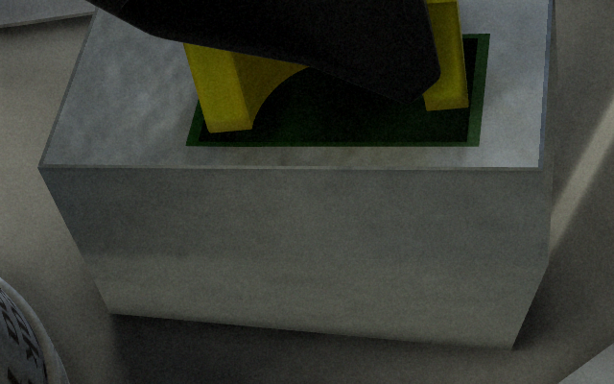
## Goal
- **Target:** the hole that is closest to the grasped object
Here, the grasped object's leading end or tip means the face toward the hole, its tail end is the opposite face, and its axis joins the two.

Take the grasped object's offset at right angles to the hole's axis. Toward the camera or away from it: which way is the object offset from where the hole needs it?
Away

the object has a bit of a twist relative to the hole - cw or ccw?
ccw

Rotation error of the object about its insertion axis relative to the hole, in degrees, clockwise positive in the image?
-8.5
